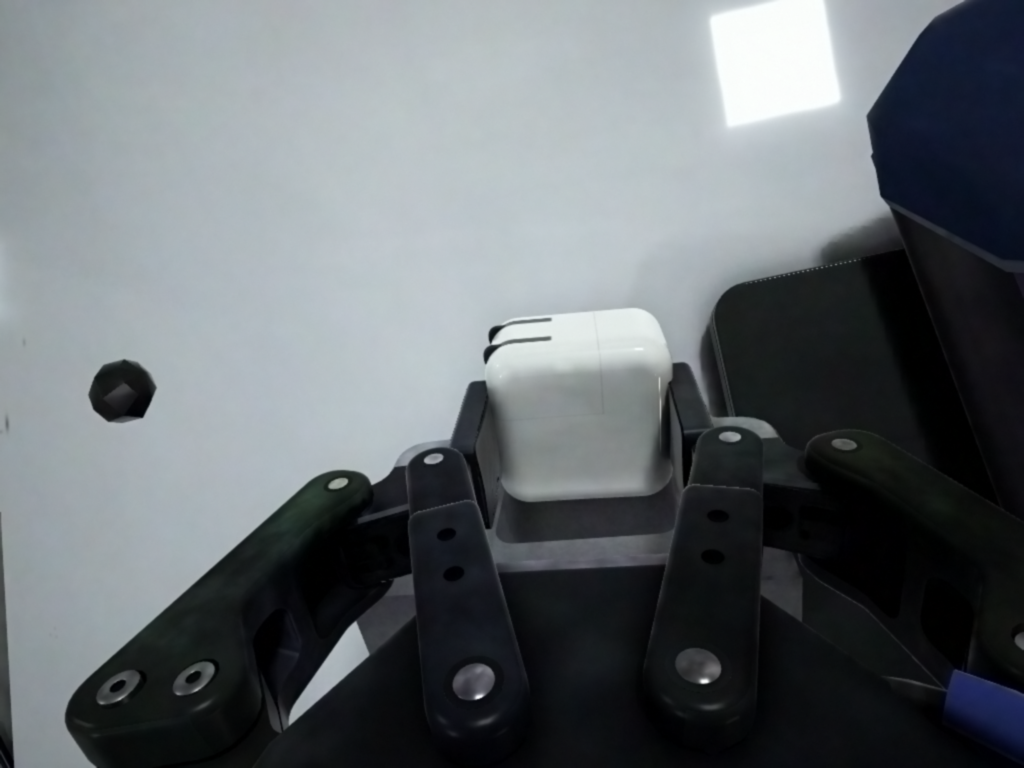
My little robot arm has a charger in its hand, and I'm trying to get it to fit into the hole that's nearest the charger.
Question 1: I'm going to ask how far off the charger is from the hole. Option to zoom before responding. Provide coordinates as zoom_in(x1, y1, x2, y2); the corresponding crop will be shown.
zoom_in(450, 310, 760, 620)
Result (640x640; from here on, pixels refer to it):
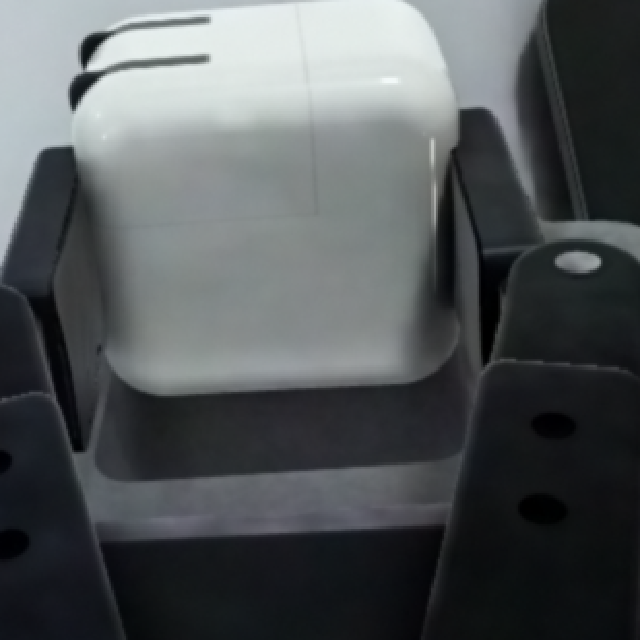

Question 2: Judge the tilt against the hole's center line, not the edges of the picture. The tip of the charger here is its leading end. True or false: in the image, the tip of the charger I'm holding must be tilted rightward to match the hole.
True

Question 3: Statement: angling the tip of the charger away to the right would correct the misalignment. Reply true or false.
true

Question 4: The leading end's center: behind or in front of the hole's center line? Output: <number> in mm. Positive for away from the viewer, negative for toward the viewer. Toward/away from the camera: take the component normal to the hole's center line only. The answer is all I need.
9.1

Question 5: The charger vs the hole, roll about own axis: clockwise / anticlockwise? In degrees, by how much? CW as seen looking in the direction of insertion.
anticlockwise, 3 degrees

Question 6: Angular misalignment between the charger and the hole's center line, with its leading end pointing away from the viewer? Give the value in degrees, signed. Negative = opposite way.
1
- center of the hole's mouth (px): [280, 393]
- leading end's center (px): [279, 341]
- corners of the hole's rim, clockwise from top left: [119, 341], [453, 311], [480, 458], [87, 485]
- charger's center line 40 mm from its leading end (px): [259, 74]
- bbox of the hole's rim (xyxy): [87, 311, 480, 485]
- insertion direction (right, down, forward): [0.19, 0.89, 0.42]
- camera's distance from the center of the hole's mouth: 17.3 cm
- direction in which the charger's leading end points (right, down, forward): [0.12, 0.89, 0.45]
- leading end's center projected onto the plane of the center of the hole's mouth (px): [281, 352]
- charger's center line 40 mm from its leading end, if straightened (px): [235, 74]
